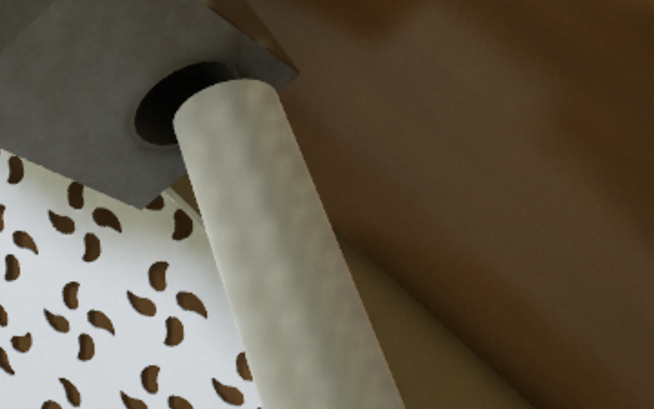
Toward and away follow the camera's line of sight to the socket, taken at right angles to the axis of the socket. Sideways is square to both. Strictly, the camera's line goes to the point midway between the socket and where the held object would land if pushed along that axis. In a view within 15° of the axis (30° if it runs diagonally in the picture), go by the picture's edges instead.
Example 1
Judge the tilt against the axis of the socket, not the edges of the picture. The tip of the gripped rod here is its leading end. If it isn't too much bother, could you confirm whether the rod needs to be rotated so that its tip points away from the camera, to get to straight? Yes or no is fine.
Yes
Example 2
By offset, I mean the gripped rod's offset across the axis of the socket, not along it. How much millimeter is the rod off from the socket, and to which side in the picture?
4.5 mm to the right
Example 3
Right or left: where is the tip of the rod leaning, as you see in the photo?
right
